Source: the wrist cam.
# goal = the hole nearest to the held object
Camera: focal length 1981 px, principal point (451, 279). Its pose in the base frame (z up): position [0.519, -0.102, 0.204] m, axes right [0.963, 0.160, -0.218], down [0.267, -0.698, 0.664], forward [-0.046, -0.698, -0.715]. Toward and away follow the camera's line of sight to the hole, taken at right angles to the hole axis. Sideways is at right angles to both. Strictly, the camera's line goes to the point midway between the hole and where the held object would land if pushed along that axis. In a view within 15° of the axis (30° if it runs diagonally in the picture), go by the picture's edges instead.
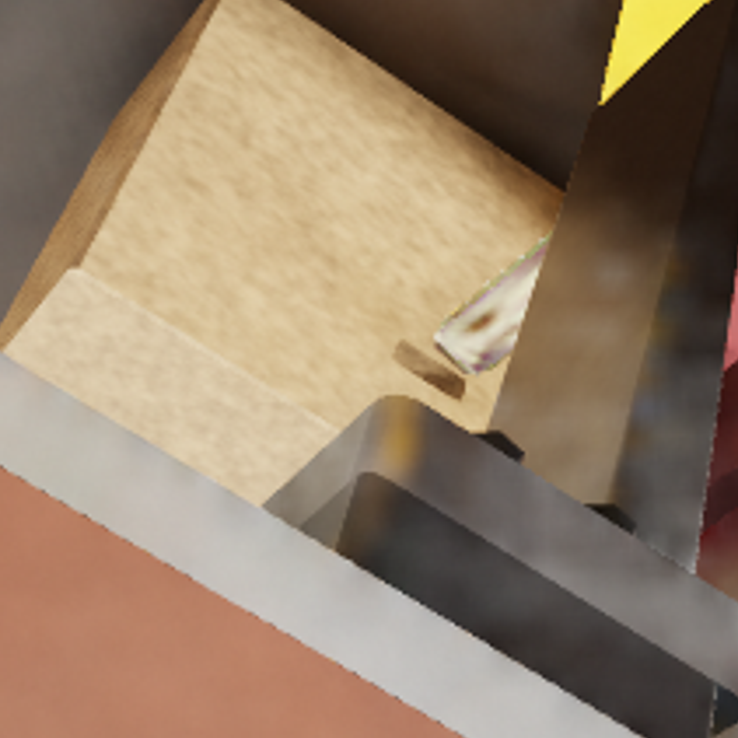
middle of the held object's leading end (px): (450, 358)
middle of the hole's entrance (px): (429, 370)
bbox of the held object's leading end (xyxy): [428, 337, 472, 379]
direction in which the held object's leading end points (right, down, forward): [-0.53, 0.46, 0.71]
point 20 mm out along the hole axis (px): (537, 272)
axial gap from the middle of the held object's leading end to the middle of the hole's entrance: 3.2 mm
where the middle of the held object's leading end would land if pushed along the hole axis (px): (434, 373)
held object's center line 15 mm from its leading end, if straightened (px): (532, 285)
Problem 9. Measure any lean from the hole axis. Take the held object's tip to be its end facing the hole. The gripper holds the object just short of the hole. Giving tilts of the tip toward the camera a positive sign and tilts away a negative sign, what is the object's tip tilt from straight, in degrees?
-4°
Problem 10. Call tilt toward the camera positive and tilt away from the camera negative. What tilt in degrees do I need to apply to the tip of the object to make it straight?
+4°
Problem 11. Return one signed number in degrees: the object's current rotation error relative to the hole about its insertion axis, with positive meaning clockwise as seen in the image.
13
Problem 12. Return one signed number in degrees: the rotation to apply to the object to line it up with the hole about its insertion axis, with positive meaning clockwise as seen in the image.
-13
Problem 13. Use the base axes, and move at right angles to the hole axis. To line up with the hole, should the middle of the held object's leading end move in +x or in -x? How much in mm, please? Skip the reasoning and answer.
-x, 0.6 mm
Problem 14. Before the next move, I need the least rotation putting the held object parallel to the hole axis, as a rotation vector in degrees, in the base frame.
[-4, 2, 0]
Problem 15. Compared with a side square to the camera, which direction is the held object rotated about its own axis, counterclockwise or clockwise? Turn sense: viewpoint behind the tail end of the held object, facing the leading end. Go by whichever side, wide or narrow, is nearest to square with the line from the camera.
counterclockwise
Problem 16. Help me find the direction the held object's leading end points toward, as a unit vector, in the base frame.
[-0.42, -0.90, -0.08]
